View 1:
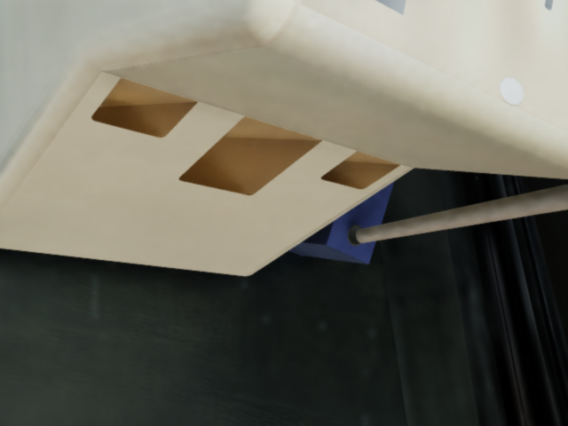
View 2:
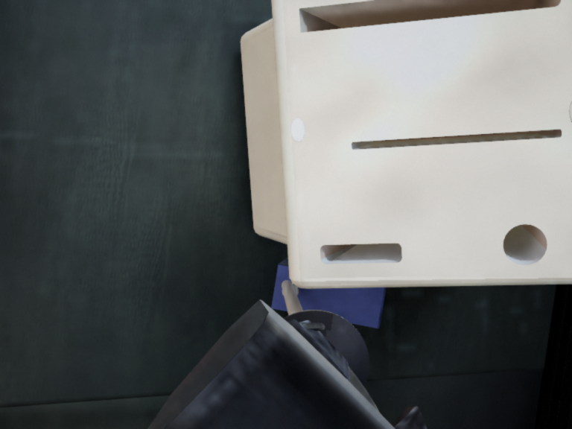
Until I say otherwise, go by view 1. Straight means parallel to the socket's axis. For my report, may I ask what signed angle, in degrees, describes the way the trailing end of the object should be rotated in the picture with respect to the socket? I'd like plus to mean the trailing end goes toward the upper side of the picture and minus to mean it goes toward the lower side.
-11°
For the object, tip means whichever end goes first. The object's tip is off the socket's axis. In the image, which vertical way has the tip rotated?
Down
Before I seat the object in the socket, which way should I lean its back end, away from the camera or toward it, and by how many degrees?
Toward the camera, by 6 degrees.
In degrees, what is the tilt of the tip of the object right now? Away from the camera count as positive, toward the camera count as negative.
-6°
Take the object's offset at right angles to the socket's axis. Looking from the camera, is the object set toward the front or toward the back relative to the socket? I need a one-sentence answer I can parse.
It is set toward the front.
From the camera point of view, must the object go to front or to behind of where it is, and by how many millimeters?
To behind, 2.9 mm
